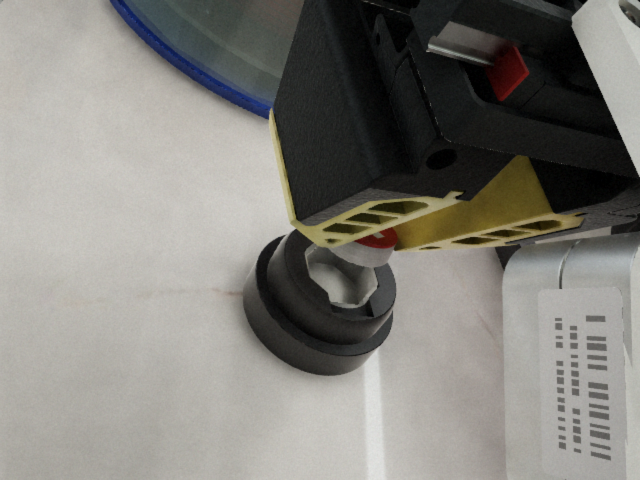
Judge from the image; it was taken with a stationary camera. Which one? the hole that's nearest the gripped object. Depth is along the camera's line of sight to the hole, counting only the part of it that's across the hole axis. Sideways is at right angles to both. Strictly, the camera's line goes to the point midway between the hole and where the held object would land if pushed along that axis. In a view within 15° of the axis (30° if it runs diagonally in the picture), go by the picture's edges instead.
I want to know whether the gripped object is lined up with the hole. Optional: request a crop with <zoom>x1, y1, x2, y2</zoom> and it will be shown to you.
<zoom>240, 180, 420, 360</zoom>
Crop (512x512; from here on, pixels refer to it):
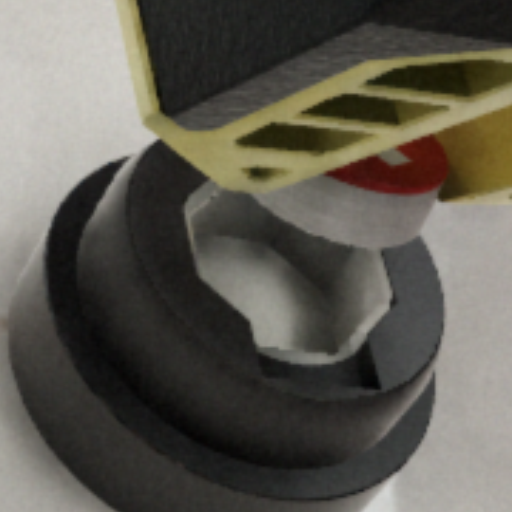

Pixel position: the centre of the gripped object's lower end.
(327, 190)

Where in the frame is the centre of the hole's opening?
(294, 264)

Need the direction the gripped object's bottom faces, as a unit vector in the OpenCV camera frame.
[-0.33, 0.83, 0.46]

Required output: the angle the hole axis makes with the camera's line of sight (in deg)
48

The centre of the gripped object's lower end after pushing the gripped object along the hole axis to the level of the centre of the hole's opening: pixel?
(265, 277)

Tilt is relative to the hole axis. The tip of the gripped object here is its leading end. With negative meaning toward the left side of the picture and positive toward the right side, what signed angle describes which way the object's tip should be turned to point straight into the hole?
-11°

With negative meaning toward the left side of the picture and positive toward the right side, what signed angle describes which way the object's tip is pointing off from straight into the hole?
+11°

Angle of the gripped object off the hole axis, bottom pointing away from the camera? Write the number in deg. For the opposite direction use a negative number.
-12

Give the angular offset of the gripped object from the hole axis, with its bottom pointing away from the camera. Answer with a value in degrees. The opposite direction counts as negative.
-12

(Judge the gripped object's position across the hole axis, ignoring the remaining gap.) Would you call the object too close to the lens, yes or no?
Yes

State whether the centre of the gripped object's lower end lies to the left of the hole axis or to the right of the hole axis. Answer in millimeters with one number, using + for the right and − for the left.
-2

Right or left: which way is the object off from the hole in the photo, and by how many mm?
Left, 2 mm
